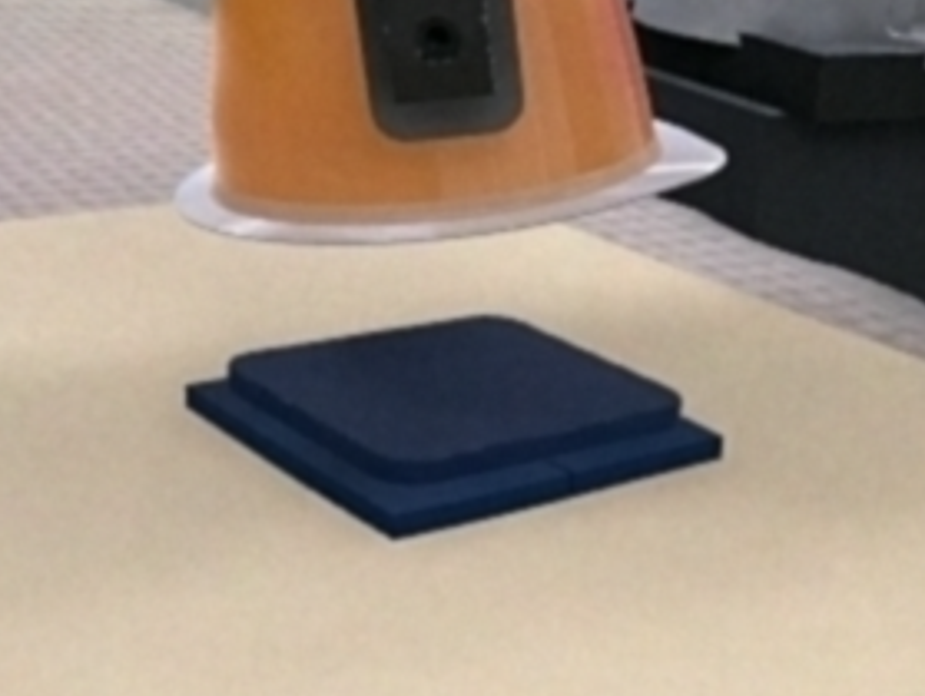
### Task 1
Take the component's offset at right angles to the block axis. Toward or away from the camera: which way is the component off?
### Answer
Away from the camera
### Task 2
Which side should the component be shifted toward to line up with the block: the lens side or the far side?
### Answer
the lens side
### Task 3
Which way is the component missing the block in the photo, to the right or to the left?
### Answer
It's missing it to the left.
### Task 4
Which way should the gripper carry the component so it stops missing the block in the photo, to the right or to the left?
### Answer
It should carry it to the right.
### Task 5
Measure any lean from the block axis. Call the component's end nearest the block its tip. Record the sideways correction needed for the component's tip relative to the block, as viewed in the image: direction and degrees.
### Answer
Left, 8.2°
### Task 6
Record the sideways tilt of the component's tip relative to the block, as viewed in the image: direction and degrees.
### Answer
Right, 8.2°
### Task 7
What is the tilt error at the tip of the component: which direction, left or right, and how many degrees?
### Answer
Right, 8.2°
